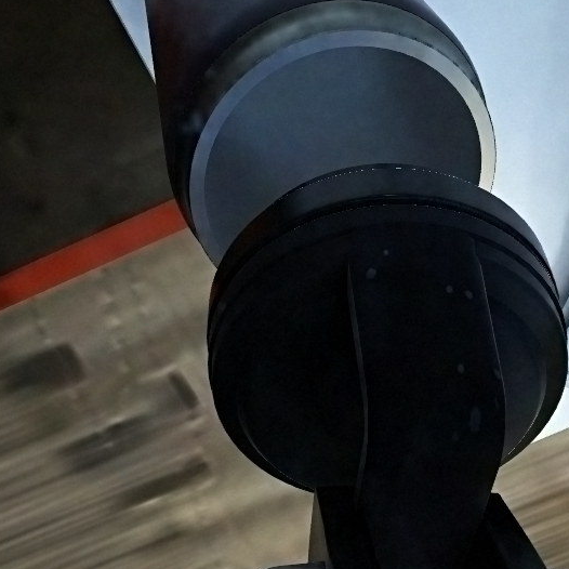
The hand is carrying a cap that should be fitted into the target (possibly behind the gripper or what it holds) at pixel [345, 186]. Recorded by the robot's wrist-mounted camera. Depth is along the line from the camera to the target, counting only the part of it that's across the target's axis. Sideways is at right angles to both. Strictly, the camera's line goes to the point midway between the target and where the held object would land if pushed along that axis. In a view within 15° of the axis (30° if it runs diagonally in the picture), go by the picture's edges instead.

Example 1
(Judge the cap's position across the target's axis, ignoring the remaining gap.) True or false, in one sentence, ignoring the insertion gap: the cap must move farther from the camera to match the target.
False, it must not move farther from the camera.

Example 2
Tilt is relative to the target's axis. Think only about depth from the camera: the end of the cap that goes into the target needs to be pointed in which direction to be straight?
Away from the camera

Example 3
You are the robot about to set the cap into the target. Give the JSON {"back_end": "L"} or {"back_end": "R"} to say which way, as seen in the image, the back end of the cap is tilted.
{"back_end": "L"}

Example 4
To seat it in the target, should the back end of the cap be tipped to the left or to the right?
right
